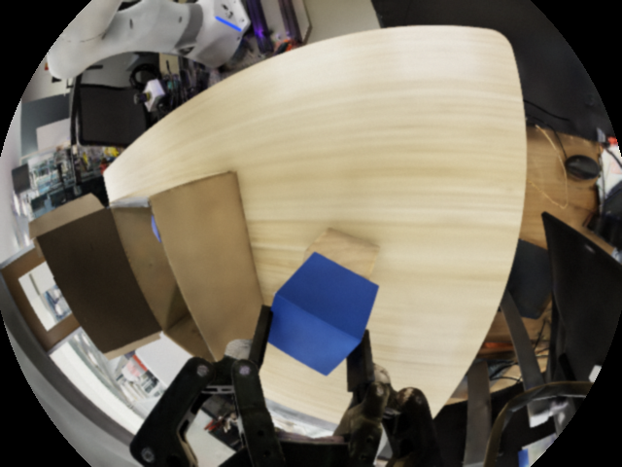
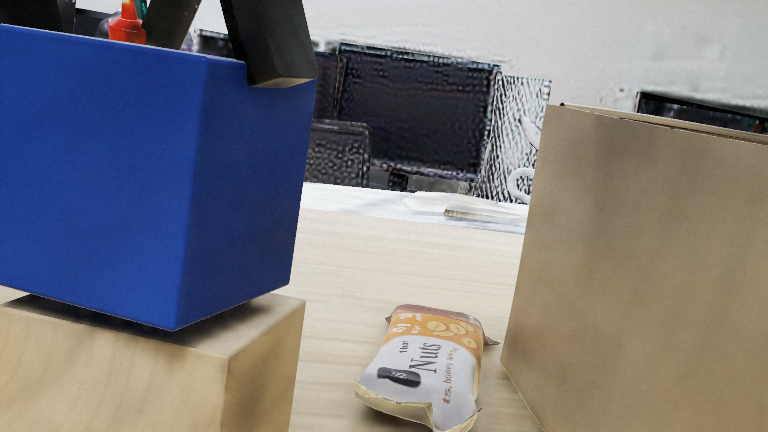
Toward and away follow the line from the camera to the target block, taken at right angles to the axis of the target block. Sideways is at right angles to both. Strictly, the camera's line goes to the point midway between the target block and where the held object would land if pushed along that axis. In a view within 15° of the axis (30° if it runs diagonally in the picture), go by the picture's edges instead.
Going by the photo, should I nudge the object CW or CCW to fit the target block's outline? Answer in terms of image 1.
Nudge it 7° CCW.

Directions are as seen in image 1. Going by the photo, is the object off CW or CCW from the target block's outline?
It's off 7° CW.

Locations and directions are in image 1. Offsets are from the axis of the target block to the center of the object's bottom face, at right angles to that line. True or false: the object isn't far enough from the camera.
True

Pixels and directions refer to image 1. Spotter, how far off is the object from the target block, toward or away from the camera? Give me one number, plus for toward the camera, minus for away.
+5 mm

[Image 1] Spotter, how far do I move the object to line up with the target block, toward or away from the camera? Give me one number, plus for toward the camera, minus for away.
-5 mm

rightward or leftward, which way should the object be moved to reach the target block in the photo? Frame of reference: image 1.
leftward
